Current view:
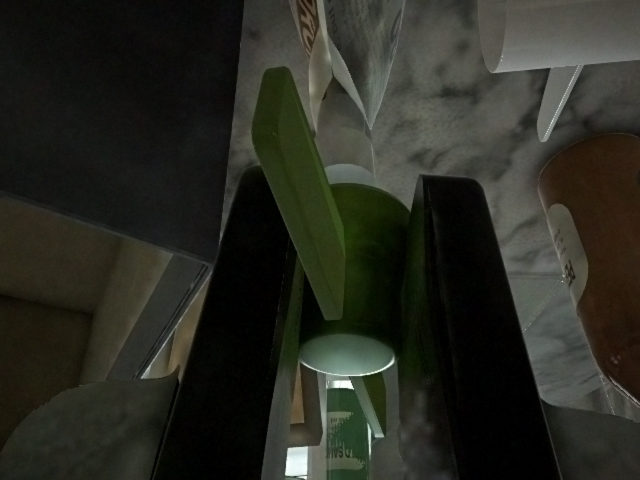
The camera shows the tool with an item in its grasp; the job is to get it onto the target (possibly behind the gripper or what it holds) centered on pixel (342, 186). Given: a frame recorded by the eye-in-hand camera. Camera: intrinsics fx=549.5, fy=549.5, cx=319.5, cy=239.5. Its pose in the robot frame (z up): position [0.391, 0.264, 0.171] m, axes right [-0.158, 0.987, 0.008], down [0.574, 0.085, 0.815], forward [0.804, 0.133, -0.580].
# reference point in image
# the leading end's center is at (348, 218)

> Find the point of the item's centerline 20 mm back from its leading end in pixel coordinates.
(343, 352)

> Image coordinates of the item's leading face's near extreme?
(347, 173)

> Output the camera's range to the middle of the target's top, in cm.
8.1 cm

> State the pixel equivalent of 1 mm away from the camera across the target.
4.5

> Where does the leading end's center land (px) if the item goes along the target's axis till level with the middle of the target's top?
(346, 177)

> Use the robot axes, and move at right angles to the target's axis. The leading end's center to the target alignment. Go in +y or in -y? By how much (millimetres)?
-y, 0.2 mm

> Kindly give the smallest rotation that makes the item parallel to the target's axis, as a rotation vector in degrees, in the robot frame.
[-4, 1, 0]

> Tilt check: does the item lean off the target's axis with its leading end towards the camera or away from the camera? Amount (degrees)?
Away, 2.4°

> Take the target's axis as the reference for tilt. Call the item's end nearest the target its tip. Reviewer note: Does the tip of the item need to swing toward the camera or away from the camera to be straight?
The tip needs to swing 2.4° toward the camera.

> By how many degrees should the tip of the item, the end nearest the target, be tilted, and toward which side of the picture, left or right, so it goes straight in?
4.0° to the left

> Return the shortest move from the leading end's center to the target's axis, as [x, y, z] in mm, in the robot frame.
[2.1, -0.2, 0.0]

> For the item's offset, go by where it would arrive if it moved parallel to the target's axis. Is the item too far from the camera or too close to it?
Too close to the camera, by 2.0 mm.

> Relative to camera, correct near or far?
Far

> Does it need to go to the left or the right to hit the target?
left

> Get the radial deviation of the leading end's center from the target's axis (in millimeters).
2.2 mm

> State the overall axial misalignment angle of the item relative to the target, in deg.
4.7°
